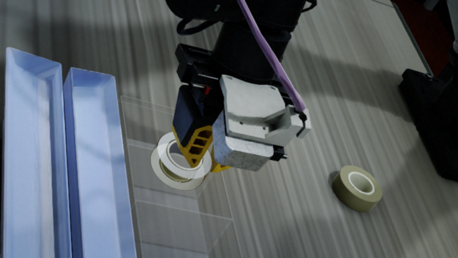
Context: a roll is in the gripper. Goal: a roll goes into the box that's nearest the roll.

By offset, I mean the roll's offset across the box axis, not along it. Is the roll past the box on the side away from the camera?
Yes

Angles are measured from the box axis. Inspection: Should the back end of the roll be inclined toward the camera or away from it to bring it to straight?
The back end should be inclined 9° away from the camera.

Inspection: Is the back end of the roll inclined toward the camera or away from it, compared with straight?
The back end is inclined 9° toward the camera.

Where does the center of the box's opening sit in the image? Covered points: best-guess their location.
[179, 181]

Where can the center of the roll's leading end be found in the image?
[177, 166]

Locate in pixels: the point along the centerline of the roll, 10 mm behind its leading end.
[181, 159]

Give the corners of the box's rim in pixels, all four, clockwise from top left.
[128, 144], [219, 165], [232, 218], [135, 199]

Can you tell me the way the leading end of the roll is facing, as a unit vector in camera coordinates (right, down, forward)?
[-0.41, 0.61, 0.67]

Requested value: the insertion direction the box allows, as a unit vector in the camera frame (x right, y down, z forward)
[-0.44, 0.70, 0.56]

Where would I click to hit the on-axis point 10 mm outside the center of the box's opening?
[184, 173]

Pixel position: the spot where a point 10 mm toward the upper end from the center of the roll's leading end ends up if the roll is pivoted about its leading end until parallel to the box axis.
[182, 158]

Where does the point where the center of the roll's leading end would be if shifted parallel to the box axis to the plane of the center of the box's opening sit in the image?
[174, 171]

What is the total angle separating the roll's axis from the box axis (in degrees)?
9
